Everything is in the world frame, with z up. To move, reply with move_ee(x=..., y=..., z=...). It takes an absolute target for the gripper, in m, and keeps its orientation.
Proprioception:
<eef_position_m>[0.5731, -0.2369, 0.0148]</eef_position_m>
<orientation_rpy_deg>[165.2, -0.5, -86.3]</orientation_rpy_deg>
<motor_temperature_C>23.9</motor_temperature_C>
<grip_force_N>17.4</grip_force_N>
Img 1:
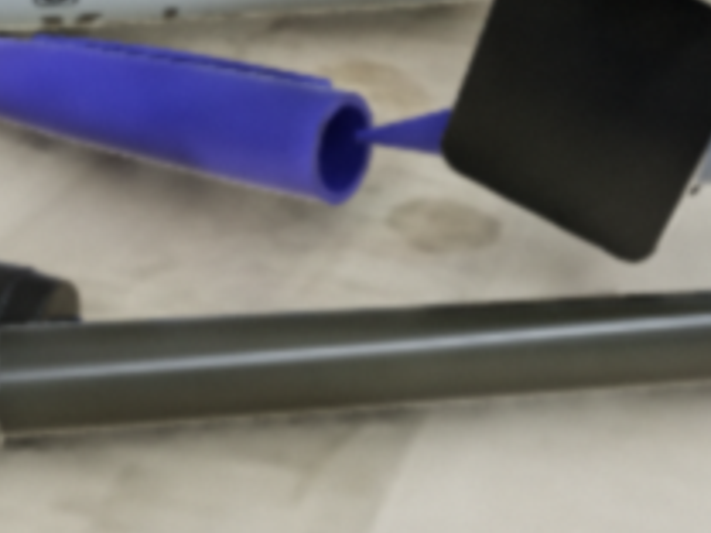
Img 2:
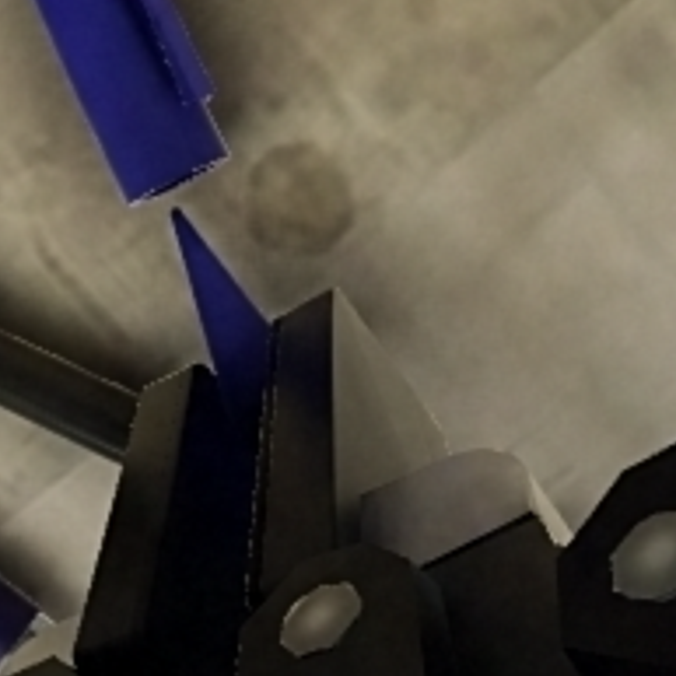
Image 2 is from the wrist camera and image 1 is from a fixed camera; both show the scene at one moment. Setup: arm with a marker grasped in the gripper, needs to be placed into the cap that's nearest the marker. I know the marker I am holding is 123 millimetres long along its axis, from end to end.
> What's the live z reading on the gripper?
0.0148 m
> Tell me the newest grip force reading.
17.4 N
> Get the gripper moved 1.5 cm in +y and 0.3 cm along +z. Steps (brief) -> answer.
Now at [0.5731, -0.2369, 0.0148]
Move by [0.0000, 0.0150, 0.0030]
x: 0.5731 + 0.0000 = 0.5731
y: -0.2369 + 0.0150 = -0.2219
z: 0.0148 + 0.0030 = 0.0178
Answer: move_ee(x=0.5731, y=-0.2219, z=0.0178)
